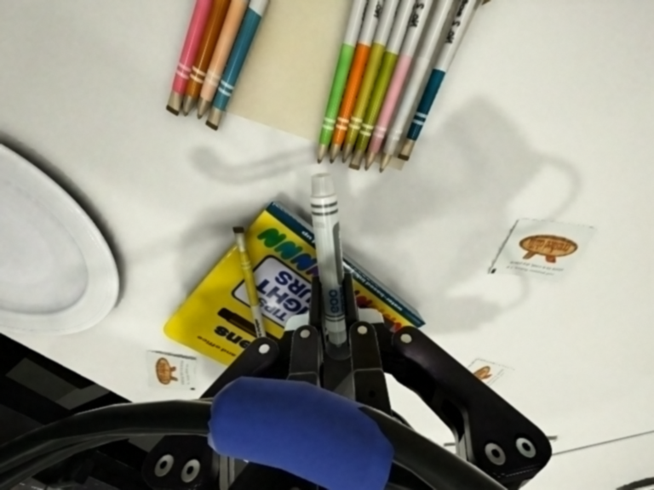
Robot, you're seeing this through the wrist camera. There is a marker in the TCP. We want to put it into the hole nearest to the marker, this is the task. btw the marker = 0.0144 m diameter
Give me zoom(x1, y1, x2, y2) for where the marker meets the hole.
zoom(270, 290, 370, 390)
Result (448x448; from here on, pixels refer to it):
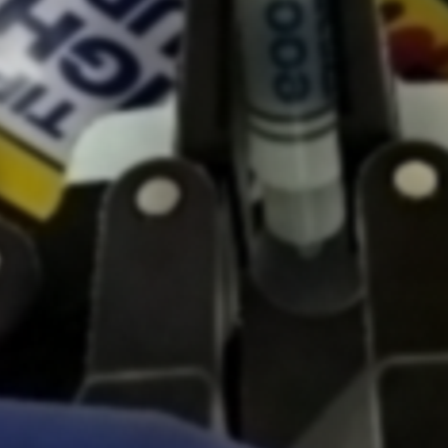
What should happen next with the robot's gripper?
Tilt the marker's rear end 6° right and 7° to the near side, pivoting on its leading end. Then guide it straight in.
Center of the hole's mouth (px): [311, 259]
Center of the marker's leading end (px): [309, 254]
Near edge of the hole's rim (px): [309, 311]
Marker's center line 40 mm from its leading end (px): [286, 29]
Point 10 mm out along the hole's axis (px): [313, 214]
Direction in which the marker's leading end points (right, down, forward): [0.10, 0.91, 0.40]
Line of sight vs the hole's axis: 38°
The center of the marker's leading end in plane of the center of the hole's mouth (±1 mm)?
Yes
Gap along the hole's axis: 0.7 mm
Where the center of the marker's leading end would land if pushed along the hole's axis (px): [309, 257]
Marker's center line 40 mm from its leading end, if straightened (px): [316, 52]
